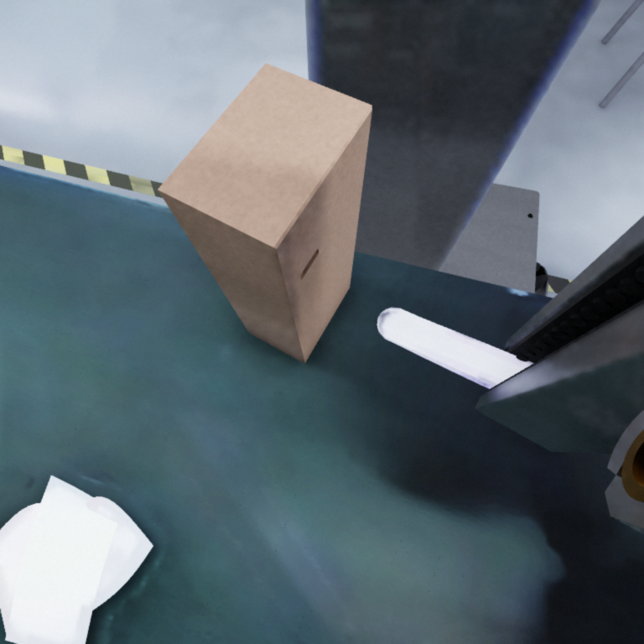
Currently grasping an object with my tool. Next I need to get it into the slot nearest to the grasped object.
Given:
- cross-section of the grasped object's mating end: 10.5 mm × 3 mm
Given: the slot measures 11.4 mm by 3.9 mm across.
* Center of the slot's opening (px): [309, 263]
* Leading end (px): [379, 317]
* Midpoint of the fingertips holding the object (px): [534, 389]
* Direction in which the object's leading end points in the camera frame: [-0.85, -0.41, 0.33]
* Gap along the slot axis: 28 mm
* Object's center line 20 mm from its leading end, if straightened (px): [438, 347]
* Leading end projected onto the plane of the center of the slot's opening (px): [303, 278]
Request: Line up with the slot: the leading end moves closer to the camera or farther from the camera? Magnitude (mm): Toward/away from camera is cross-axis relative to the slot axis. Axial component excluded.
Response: 0 mm
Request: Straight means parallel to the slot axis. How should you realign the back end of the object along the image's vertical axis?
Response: Tilt it down
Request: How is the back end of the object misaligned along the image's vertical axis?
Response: Tilted up
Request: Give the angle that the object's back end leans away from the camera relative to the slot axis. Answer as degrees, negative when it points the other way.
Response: -8.7
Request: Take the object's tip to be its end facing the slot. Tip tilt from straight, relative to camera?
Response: 8.7° away from the camera.
